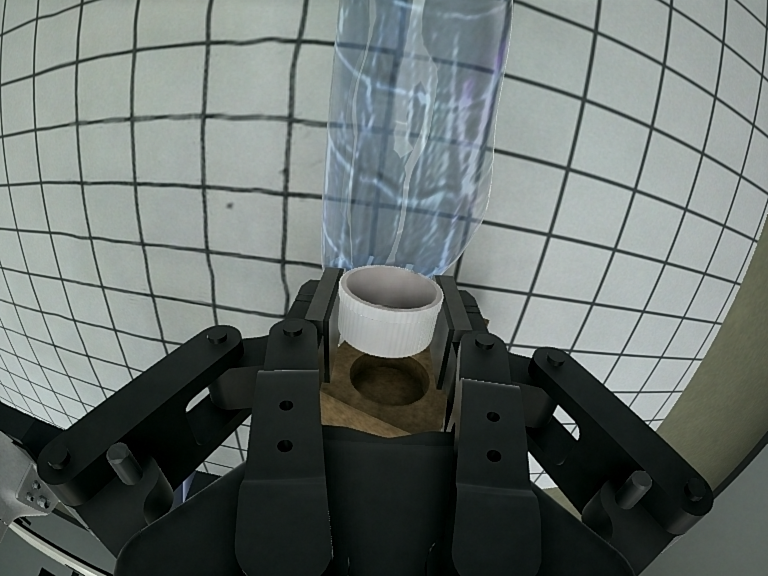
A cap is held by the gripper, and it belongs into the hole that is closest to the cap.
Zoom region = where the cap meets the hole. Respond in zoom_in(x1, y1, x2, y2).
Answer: zoom_in(210, 230, 490, 510)
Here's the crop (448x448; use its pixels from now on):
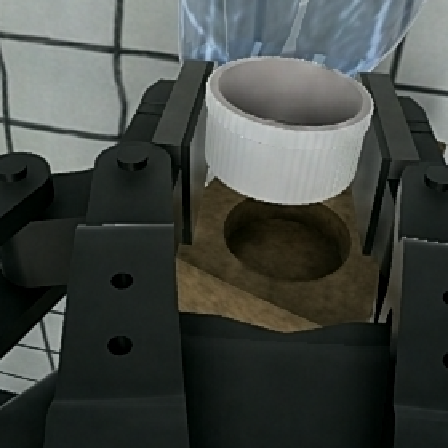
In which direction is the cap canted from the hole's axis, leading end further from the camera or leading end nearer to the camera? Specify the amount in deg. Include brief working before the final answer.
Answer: If it were straight, the cap would be seen about 54° from end-on
It's seen about 58° from end-on
Its tail end leans 58 - 54 = 4° further from the camera, so its leading end points nearer to the camera
Final answer: 4° nearer
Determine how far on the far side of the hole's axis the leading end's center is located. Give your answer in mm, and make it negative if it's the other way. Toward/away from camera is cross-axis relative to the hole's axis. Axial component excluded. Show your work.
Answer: Leading end at (279, 161), hole at (288, 233)
Gap along the axis ≈ 28.5 mm
Pushed straight in, it lands at (263, 258)
Its miss has a component of 28.3 px nearer to the camera
Scale that way ≈ 2.88 px/mm
Offset = 28.3 / 2.88 = 9.8 mm
Final answer: -9.8
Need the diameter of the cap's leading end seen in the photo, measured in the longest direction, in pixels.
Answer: 151
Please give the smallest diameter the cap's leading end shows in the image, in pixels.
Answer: 81
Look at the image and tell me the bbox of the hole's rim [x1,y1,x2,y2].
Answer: [223, 192, 351, 281]
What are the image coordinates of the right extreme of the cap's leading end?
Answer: (354, 174)
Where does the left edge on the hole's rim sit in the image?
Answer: (224, 221)
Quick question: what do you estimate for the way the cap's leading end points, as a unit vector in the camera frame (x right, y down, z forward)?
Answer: [-0.13, 0.89, 0.43]
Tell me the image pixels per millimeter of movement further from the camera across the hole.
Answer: 2.7
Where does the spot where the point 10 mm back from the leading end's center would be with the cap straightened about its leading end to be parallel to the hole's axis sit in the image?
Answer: (286, 120)
